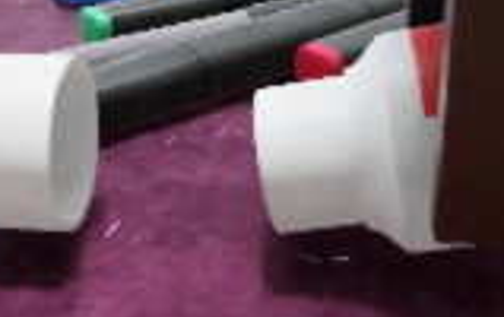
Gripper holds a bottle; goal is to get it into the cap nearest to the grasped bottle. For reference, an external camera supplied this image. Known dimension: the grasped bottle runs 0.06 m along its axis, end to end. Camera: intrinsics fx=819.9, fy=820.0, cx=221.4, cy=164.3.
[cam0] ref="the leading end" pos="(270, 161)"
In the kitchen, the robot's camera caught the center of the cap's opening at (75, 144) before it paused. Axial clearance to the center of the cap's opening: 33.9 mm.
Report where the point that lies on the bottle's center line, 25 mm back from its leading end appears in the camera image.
(418, 139)
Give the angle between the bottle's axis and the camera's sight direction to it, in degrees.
82 deg
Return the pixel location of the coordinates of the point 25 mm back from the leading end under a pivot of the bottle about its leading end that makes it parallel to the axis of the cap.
(419, 167)
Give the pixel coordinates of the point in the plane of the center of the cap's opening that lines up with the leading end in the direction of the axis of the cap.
(76, 152)
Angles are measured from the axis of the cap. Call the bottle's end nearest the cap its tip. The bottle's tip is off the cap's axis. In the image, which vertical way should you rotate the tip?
Up
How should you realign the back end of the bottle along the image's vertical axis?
Tilt it down
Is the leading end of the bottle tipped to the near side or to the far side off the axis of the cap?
Far side
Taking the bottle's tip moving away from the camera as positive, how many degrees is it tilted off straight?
6°
